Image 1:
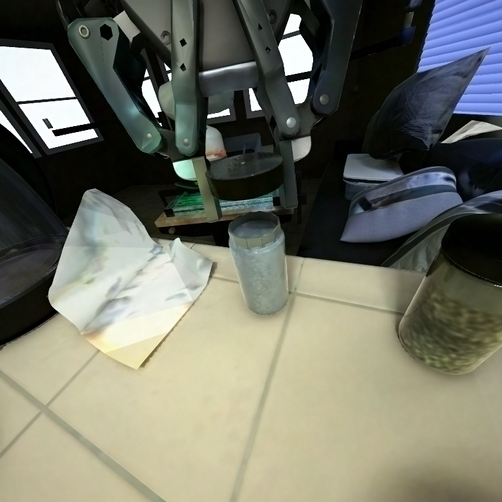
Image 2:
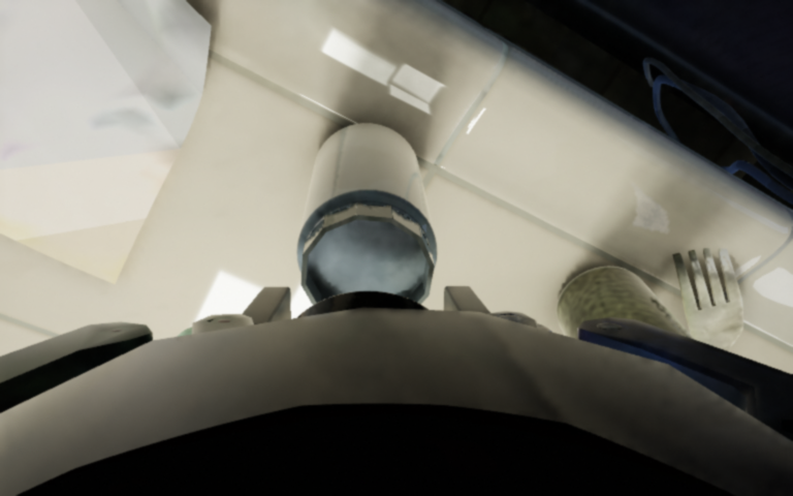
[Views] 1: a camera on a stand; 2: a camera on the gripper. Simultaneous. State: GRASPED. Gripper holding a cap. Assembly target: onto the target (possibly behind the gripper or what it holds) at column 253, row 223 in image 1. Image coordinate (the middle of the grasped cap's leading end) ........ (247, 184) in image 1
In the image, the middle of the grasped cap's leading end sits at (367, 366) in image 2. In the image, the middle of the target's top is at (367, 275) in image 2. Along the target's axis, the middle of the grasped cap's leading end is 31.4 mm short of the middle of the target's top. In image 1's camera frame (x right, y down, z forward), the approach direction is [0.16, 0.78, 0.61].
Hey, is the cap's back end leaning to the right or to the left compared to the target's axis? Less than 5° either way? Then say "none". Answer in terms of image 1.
none
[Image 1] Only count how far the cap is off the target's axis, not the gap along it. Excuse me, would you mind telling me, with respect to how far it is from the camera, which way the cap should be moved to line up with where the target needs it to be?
Farther from the camera
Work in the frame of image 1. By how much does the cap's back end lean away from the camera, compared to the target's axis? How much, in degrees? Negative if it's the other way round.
-1
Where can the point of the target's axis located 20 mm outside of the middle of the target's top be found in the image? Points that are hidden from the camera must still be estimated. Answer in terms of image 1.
(249, 197)
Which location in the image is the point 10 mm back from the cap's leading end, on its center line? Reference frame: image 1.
(243, 167)
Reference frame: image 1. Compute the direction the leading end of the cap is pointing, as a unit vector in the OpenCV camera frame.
[0.17, 0.77, 0.62]
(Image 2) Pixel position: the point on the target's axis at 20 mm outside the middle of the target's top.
(368, 315)
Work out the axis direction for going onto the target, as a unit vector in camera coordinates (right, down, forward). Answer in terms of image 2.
[-0.05, -0.47, 0.88]
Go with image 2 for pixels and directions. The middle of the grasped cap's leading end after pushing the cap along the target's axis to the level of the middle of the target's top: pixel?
(367, 296)
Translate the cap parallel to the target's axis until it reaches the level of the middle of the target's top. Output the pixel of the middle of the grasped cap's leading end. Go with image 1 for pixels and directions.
(254, 228)
